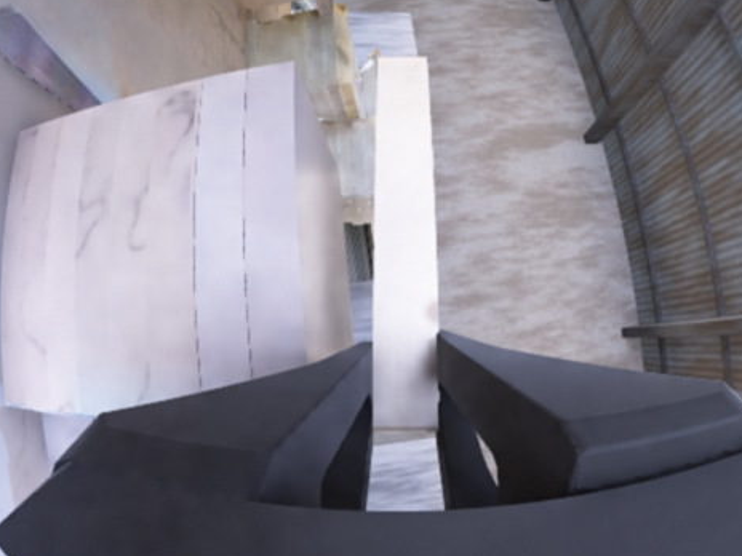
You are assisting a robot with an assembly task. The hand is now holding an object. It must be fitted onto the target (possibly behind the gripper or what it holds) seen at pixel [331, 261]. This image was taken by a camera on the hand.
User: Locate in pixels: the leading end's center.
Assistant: (382, 274)
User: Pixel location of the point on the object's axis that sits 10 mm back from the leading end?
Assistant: (411, 273)
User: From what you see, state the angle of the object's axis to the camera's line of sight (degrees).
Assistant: 87.8
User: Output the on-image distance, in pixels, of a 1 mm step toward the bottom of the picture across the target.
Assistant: 2.7
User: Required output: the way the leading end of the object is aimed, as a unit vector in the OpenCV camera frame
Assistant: [-1.00, 0.01, 0.01]
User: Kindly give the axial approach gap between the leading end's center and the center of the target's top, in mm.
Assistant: 18.4
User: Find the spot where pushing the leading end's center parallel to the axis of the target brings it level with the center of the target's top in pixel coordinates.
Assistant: (330, 279)
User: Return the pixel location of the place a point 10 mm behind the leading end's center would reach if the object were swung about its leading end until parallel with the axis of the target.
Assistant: (411, 271)
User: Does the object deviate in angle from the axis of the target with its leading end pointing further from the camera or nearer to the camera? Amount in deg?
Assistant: 0.4 degrees further
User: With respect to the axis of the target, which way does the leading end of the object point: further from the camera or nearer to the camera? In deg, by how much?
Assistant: 0.4 degrees further
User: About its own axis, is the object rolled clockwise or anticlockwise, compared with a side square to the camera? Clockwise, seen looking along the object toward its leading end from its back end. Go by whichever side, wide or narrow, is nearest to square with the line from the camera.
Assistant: clockwise
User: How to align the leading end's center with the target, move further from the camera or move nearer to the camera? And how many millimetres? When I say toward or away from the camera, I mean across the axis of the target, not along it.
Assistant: Unclear from this view: probably between 2.0 mm further and 18.0 mm further. A closer look or another angle would help.
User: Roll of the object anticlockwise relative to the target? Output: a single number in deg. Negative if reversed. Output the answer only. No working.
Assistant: -7.5
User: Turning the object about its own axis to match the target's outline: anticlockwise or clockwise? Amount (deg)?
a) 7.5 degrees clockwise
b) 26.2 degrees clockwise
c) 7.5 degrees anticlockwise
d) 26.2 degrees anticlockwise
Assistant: c
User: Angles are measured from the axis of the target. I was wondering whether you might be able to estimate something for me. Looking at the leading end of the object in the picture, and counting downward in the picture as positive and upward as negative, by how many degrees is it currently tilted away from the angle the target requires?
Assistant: -5.7°
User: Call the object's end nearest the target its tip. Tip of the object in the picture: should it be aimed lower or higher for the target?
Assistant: lower
